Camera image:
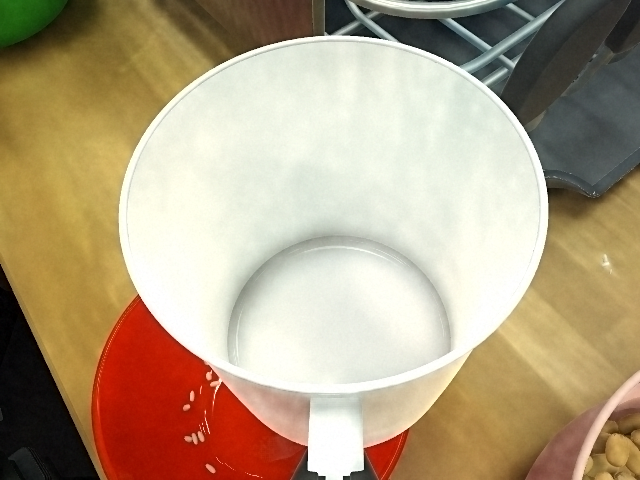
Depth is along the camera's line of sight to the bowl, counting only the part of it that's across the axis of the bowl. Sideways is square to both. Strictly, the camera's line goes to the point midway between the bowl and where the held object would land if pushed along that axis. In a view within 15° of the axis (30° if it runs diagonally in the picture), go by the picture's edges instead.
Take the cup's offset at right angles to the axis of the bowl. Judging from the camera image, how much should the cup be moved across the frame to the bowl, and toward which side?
30.8 mm toward the left
